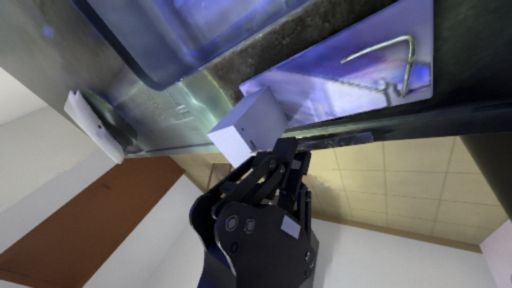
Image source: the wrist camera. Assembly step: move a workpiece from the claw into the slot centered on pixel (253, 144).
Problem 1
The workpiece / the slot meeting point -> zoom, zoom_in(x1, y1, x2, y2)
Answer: zoom_in(200, 100, 300, 200)
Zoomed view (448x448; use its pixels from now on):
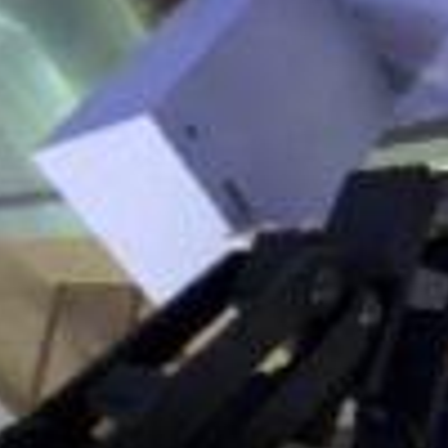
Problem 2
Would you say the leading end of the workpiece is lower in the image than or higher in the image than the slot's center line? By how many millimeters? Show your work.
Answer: Leading end at (236, 246), slot at (238, 200)
Gap along the axis ≈ 1.1 mm
Pushed straight in, it lands at (233, 247)
Its miss has a component of 45.3 px toward the bottom of the picture
Scale that way ≈ 4.65 px/mm
Offset = 45.3 / 4.65 = 9.7 mm
So: 9.7 mm lower
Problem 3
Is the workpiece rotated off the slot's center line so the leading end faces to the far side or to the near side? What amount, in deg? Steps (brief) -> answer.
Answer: If it were straight, the workpiece would be seen about 48° from end-on
It's seen about 48° from end-on
Its rear end leans 48 - 48 = 0°
So: 0 deg
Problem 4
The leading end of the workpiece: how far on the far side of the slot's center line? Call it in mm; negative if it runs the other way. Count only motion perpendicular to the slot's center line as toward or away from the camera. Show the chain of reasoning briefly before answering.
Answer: Leading end at (236, 246), slot at (238, 200)
Gap along the axis ≈ 1.1 mm
Pushed straight in, it lands at (233, 247)
Its miss has a component of 13.3 px to the near side
Scale that way ≈ 3.11 px/mm
Offset = 13.3 / 3.11 = 4.3 mm
So: -4.3
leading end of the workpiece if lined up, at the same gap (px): (242, 199)
